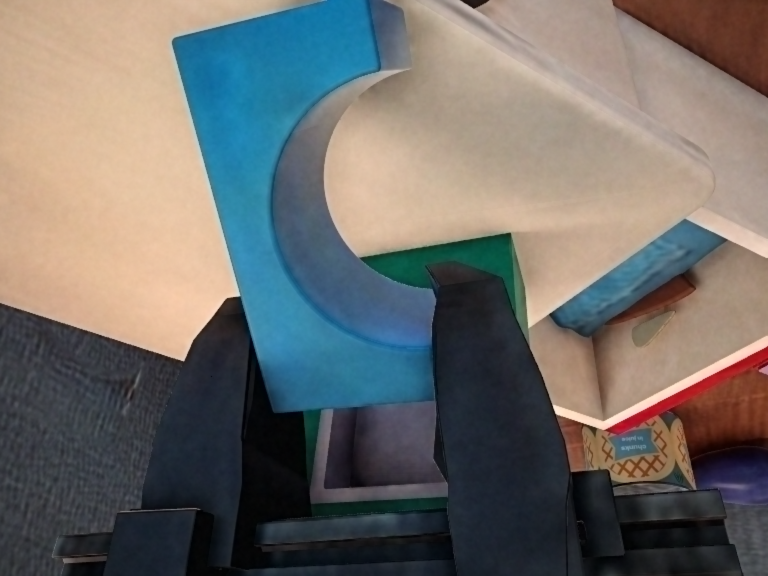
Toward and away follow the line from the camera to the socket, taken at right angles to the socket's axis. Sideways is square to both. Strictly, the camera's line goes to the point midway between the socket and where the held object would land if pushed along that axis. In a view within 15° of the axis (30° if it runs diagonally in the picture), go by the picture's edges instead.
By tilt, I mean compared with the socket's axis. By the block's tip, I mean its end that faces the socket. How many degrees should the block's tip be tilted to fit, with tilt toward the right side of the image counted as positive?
19°

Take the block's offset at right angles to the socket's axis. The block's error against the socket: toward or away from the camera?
Toward

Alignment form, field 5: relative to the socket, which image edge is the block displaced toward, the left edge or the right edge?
Right edge

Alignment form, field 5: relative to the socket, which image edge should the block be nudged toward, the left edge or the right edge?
Left edge

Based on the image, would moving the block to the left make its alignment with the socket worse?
No

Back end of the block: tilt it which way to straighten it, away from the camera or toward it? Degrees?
Toward the camera, 28°
